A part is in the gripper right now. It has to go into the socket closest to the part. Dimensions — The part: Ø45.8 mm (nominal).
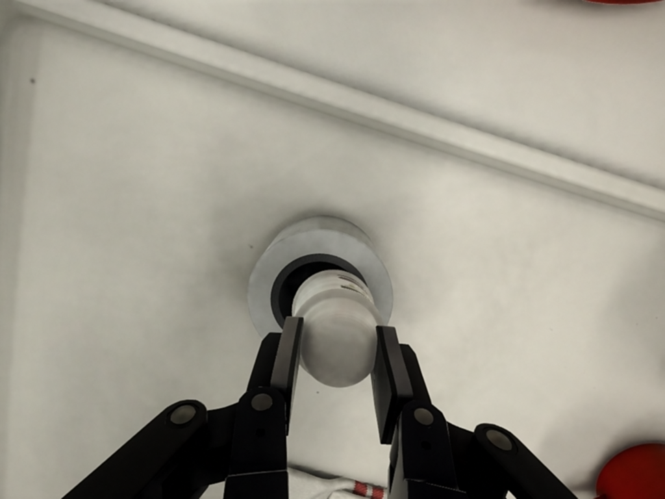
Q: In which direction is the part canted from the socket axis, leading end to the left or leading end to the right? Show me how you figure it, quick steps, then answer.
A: Leading end at x=333, y=310
50 mm back along its center line: x=338, y=336
If it were straight, that would be at x=333, y=360
The difference has a component of 3.5 px to the right
At about 2.4 px/mm, that's 3.5 / 2.4 = 1.5 mm
Its tail end leans asin(1.5 / 50) = 2° that way, so its leading end points to the left
Answer: Left
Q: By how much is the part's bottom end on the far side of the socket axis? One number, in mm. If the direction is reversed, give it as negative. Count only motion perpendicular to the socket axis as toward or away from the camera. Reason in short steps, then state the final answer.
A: Leading end at x=333, y=310, socket at x=320, y=301
Gap along the axis ≈ 5.0 mm
Pushed straight in, it lands at x=333, y=306
Its miss has a component of 4.7 px further from the camera
Scale that way ≈ 1.63 px/mm
Offset = 4.7 / 1.63 = 2.9 mm
Answer: 2.9
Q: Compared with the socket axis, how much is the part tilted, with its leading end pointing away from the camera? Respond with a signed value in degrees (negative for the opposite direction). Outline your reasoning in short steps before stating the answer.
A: Leading end at x=333, y=310
50 mm back along its center line: x=338, y=336
If it were straight, that would be at x=333, y=360
The difference has a component of 22.2 px nearer to the camera
At about 2.16 px/mm, that's 22.2 / 2.16 = 10.3 mm
Its tail end leans asin(10.3 / 50) = 12° that way, so its leading end points further from the camera
Answer: 12
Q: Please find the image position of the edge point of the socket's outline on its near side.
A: x=321, y=261
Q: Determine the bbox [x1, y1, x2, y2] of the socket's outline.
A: [278, 261, 361, 338]
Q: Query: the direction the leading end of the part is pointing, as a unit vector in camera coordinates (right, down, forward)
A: [-0.04, -0.04, 1.00]
